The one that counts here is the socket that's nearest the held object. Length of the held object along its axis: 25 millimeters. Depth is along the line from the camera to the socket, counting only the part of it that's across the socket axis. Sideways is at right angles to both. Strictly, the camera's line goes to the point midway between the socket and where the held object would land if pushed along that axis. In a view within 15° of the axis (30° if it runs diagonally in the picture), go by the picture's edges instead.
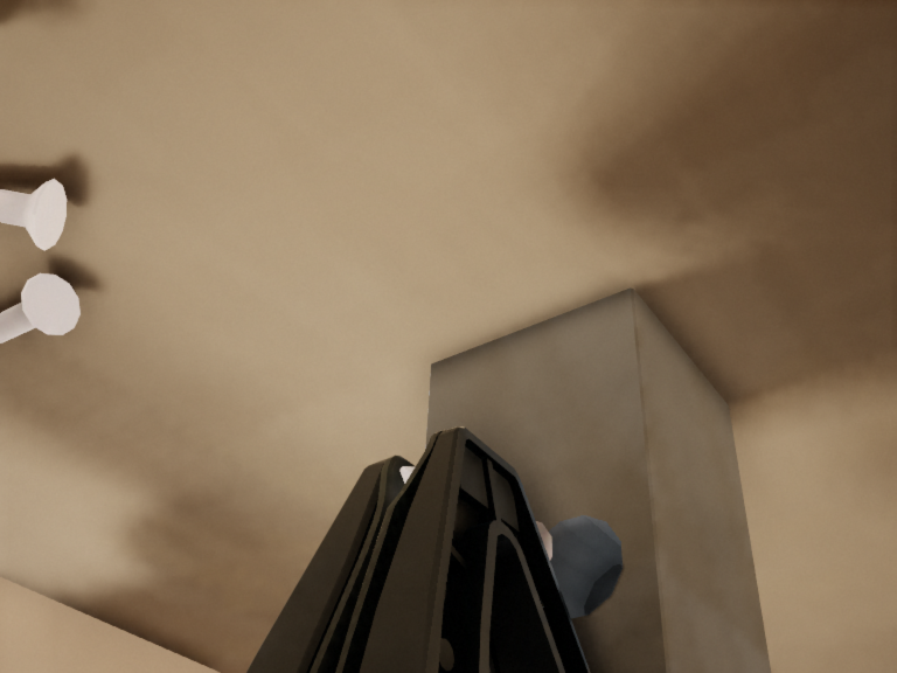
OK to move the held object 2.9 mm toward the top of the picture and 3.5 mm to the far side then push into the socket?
No. That move goes the wrong way. Swing the held object's tail end 2° to the far side, pivoting on its leading end. Shift the held object 2.9 mm toward the top of the picture and 3.5 mm to the near side. Then guide it straight in.

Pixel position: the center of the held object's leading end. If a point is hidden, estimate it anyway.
(520, 555)

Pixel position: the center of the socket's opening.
(573, 566)

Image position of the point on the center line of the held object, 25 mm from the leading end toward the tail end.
(405, 471)

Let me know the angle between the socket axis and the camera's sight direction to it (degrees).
37°

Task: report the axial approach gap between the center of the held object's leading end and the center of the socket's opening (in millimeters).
5.4 mm

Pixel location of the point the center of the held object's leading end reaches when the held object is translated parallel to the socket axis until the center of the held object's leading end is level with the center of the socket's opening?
(542, 571)

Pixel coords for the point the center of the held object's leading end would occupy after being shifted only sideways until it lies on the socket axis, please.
(552, 549)

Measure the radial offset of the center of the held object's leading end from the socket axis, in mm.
4.6 mm
